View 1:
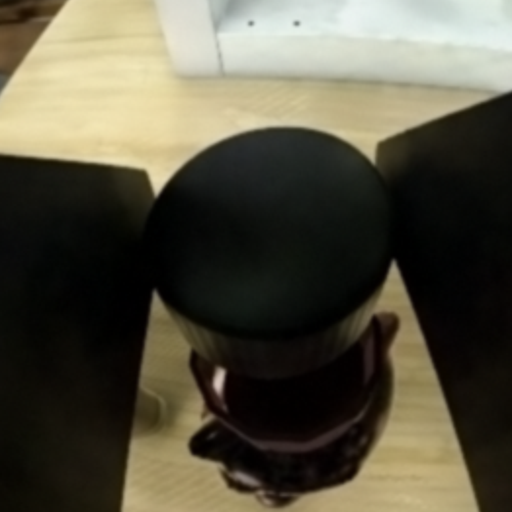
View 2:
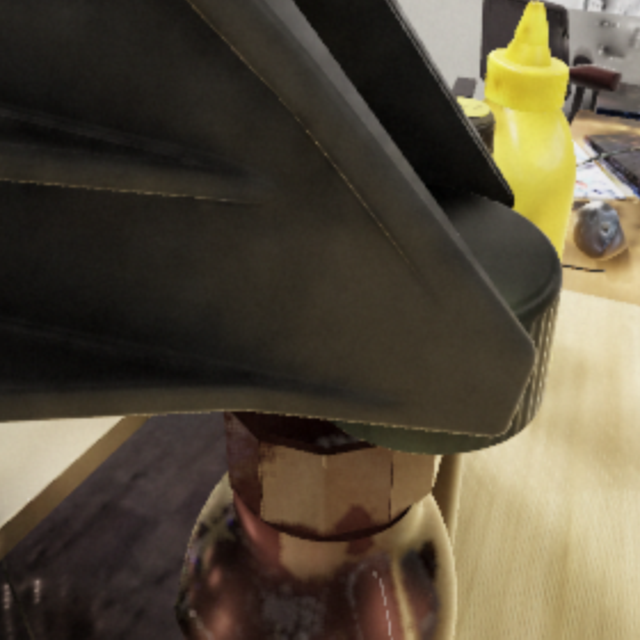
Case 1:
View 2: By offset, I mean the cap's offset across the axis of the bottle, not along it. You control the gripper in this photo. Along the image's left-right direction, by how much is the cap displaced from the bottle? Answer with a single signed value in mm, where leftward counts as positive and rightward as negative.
-12.7 mm
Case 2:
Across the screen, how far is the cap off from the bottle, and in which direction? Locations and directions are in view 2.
12.7 mm to the right
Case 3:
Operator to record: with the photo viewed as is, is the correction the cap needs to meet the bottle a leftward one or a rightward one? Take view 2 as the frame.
Leftward
